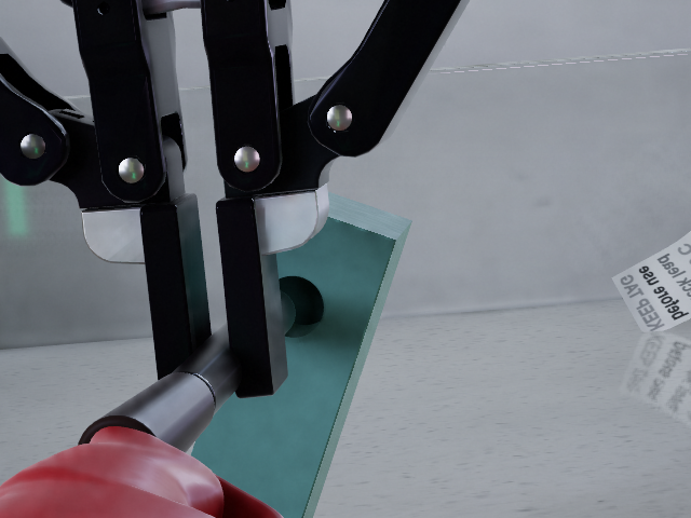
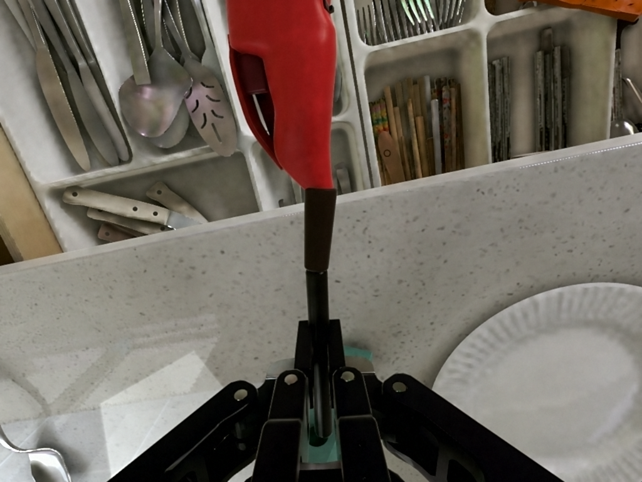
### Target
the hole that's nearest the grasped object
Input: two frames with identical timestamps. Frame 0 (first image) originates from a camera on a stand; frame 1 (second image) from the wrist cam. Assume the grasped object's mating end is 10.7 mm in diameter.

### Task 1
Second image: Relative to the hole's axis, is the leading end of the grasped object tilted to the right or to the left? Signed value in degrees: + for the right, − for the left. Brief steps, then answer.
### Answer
Leading end at [323, 431]
50 mm back along its center line: [320, 359]
If it were straight, that would be at [321, 359]
The difference has a component of 0.8 px to the left
At about 1.9 px/mm, that's 0.8 / 1.9 = 0.4 mm
Its back end leans asin(0.4 / 50) = 0° that way
Answer: 0

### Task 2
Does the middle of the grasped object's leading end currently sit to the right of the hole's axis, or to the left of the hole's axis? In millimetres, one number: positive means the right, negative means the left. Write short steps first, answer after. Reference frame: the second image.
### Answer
Leading end at [323, 431], hole at [316, 435]
Gap along the axis ≈ 2.7 mm
Pushed straight in, it lands at [324, 435]
Its miss has a component of 7.2 px to the right
Scale that way ≈ 1.73 px/mm
Offset = 7.2 / 1.73 = 4.2 mm
Answer: +4.2

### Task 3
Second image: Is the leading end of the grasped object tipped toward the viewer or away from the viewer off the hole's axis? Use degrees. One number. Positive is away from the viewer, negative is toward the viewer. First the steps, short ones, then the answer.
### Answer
If it were straight, the grasped object would be seen about 40° from end-on
It's seen about 40° from end-on
Its back end leans 40 - 40 = 0°
Answer: 0

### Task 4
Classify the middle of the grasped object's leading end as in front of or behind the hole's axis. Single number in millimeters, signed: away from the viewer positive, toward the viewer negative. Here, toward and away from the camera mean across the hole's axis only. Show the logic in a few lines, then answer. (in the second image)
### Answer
The second image: leading end at [323, 431], hole at [316, 435]
The first image: leading end at [272, 311], hole at [293, 306]
Let g be the gap along the axis, d the offset away from the second image's camera, and s the offset to the right in the second image
s ≈ 4.1 mm
In the second image it looks 1.8 mm out along the axis: 0.64 g + 0.77 d - 0.01 s = 1.8
In the first image it looks -2.5 mm across the axis (right is positive): 0.78 d - 0.63 s = -2.5
Solving: g = 2.7 mm, d = 0.1 mm
Answer: +0.1
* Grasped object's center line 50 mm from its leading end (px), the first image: [233, 350]
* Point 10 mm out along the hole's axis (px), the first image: [286, 314]
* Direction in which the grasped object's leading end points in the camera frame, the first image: [0.12, -0.13, 0.98]
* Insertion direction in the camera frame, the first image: [0.13, -0.14, 0.98]
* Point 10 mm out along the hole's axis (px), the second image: [316, 422]
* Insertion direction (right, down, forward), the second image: [0.03, 0.95, 0.30]
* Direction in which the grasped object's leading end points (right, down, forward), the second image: [0.04, 0.95, 0.31]
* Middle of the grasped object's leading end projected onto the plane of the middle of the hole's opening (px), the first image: [274, 309]

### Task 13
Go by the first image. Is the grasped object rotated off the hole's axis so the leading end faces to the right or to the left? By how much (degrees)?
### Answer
0°

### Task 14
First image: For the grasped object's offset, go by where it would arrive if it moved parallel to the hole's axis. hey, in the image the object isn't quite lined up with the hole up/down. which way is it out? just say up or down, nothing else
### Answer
down
